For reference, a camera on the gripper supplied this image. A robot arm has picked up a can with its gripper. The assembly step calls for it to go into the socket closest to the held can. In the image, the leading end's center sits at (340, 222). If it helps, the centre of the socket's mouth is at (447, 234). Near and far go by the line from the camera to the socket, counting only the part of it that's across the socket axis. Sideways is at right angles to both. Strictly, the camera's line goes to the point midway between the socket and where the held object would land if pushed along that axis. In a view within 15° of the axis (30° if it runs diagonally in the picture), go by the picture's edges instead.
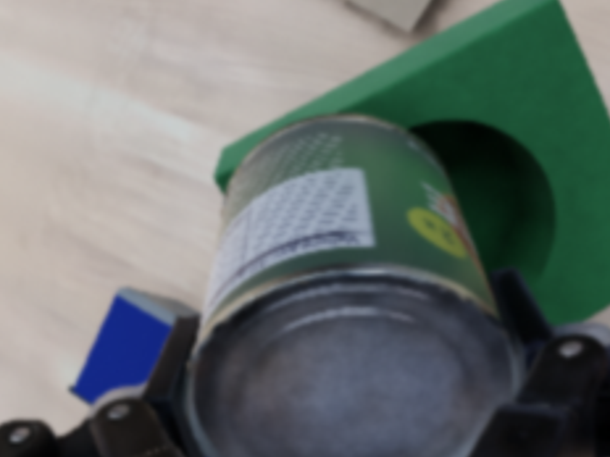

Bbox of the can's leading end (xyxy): [222, 113, 457, 316]
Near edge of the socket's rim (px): (398, 133)
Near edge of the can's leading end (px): (284, 125)
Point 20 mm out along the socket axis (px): (463, 256)
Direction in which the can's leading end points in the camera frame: [-0.01, -0.35, 0.94]
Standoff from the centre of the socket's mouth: 8 mm
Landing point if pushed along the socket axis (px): (337, 214)
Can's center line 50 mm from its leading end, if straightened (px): (360, 292)
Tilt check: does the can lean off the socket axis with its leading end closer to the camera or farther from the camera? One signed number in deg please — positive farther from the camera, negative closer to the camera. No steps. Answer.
-9
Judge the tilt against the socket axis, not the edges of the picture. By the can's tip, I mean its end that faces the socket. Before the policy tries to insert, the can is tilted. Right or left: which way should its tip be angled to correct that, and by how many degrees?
Left, 8 degrees
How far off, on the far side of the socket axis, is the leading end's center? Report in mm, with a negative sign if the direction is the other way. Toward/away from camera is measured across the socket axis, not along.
-21
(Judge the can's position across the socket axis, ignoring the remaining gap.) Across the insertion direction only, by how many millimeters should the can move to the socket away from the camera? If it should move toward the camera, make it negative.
+21 mm
